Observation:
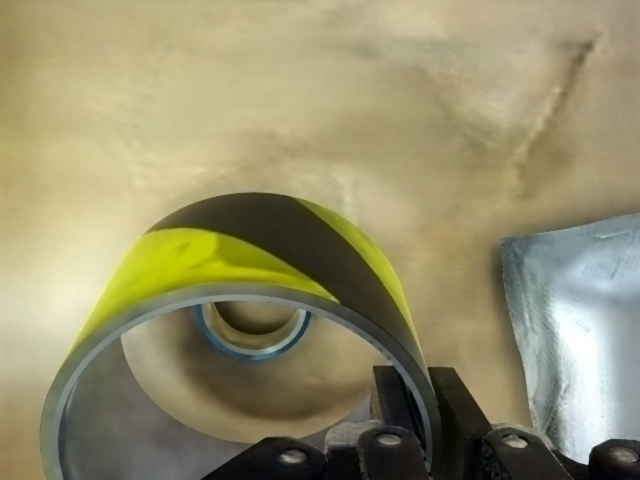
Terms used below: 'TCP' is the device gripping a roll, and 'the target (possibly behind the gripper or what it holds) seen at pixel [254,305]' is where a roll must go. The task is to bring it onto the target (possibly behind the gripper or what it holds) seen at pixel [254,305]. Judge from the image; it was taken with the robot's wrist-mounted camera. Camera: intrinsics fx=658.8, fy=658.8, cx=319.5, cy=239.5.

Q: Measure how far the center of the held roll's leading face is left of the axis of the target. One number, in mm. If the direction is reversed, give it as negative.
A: -2.7
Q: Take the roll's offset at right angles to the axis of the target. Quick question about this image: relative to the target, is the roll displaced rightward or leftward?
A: It's displaced rightward.
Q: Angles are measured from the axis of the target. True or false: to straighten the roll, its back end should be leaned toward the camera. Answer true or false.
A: true
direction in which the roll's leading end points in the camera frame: [-0.03, -0.39, 0.92]
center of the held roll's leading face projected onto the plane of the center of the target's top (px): (259, 324)
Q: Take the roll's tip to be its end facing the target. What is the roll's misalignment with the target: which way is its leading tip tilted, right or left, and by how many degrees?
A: Left, 2.1 degrees
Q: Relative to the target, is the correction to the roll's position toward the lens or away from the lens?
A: Toward the lens
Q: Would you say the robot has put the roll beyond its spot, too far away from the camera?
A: Yes
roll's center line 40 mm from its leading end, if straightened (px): (247, 396)
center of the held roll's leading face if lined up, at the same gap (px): (252, 314)
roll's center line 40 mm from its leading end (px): (248, 424)
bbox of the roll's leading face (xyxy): [104, 192, 407, 453]
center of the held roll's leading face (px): (258, 334)
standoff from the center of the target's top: 8.0 mm
